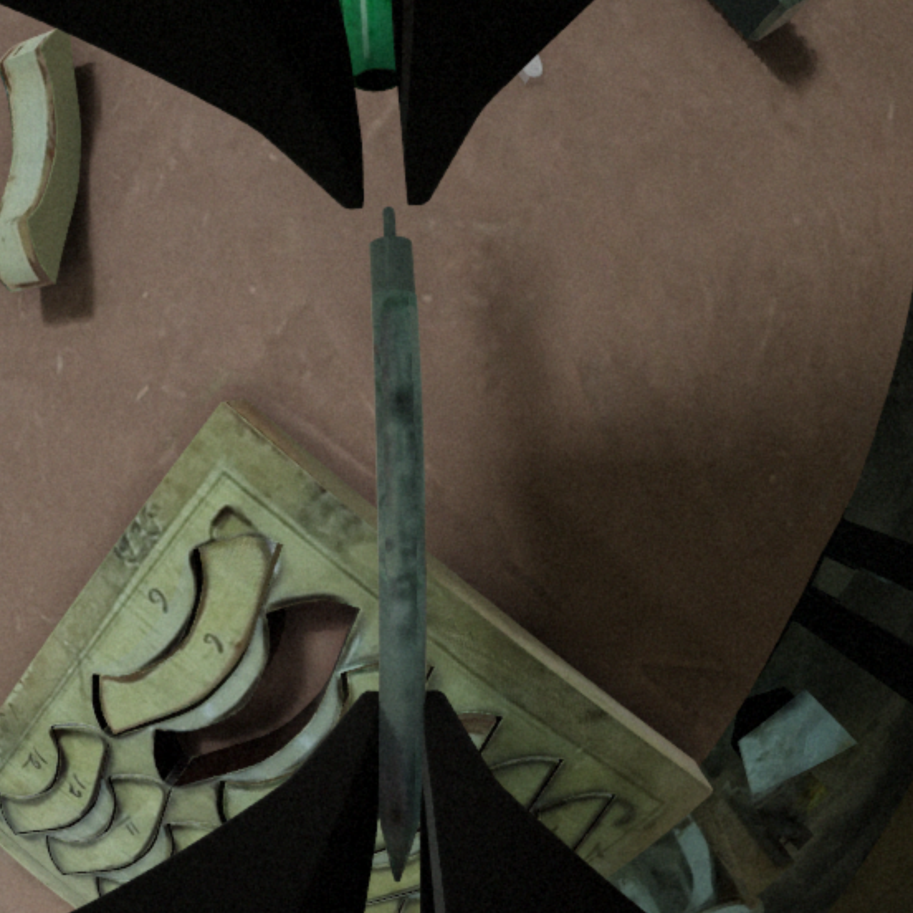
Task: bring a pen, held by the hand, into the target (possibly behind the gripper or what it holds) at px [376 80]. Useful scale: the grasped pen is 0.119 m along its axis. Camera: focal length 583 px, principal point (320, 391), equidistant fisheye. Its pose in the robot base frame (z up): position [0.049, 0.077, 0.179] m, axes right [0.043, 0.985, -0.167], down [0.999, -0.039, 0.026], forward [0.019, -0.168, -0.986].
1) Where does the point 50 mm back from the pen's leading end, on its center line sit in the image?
(401, 506)
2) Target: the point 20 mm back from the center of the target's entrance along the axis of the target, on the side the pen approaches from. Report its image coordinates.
(385, 187)
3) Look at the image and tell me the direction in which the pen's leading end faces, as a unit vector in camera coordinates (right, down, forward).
[-0.02, -0.99, 0.16]
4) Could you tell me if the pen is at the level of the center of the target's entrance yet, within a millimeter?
no
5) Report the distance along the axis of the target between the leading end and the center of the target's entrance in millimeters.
21.0 mm
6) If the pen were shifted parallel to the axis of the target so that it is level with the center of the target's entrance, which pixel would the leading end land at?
(380, 99)
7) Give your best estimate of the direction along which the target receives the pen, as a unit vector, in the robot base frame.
[-1.00, 0.00, 0.00]
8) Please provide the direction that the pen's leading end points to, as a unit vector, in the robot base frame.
[-0.98, 0.00, -0.18]
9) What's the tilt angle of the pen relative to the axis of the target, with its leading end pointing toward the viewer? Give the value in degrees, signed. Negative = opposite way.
-11
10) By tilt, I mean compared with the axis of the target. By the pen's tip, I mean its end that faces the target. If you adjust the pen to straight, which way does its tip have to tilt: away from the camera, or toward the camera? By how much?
Toward the camera, 11 degrees
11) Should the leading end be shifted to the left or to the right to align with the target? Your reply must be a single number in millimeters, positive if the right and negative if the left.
-0.3
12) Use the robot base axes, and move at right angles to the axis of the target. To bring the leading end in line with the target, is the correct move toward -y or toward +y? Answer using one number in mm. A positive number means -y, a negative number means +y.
0.0
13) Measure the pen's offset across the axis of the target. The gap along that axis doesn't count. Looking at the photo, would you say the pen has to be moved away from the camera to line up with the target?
No
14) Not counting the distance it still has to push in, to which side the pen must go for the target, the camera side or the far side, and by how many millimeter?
To the camera side, 7.5 mm.
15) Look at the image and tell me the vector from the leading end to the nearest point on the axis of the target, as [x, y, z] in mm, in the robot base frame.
[0.0, 0.0, 7.5]
